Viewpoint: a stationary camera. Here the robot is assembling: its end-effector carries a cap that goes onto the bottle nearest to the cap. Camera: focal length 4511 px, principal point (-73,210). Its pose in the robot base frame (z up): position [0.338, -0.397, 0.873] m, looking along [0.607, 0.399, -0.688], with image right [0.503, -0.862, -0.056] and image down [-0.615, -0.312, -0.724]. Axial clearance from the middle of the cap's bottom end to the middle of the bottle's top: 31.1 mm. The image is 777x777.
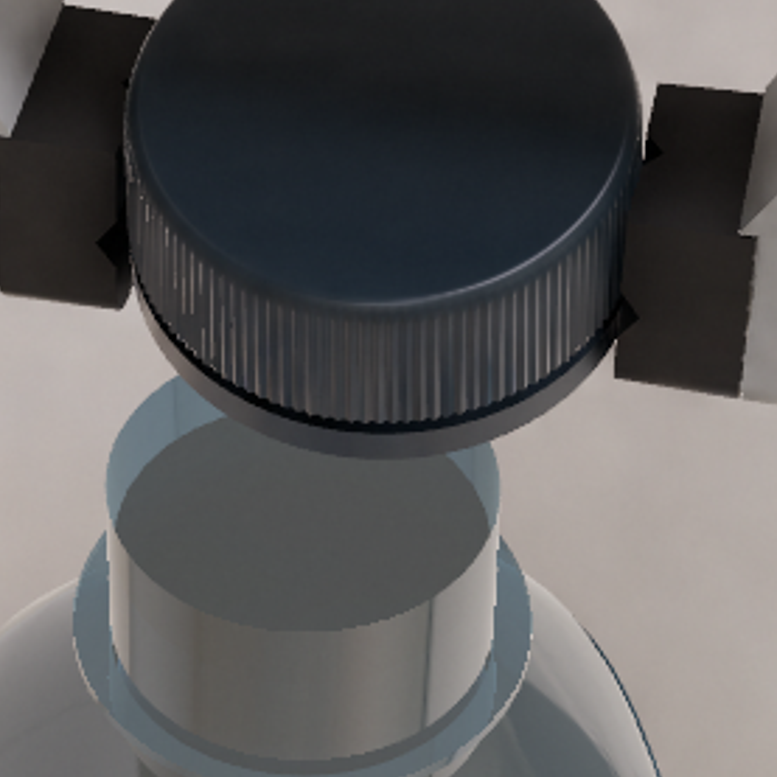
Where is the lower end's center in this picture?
(383,247)
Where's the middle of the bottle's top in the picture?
(302,482)
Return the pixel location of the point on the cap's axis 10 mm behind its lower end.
(382,170)
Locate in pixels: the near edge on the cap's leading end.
(383,459)
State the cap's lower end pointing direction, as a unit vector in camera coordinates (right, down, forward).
[0.09, 0.59, 0.80]
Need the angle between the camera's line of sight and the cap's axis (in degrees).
35
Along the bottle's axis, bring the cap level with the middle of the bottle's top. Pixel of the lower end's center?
(378,519)
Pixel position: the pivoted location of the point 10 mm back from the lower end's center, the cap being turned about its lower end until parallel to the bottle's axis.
(385,152)
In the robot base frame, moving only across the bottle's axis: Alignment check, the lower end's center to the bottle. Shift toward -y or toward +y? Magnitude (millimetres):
7.4 mm +y
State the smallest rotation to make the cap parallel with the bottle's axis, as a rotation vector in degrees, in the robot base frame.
[-4, 10, 0]
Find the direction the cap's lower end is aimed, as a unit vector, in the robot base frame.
[0.17, 0.06, -0.98]
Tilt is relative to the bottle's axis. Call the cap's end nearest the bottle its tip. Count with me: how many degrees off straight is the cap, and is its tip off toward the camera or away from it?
10 degrees, away from the camera.
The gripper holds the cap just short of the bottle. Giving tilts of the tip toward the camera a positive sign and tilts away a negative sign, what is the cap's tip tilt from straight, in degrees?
-10°
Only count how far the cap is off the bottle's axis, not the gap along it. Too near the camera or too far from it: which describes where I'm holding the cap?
Too near the camera.
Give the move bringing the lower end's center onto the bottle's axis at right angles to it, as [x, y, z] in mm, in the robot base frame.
[0.8, 7.4, 0.0]
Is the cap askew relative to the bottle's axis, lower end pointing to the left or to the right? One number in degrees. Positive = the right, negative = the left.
1
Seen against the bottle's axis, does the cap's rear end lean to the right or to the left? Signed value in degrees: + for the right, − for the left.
-1
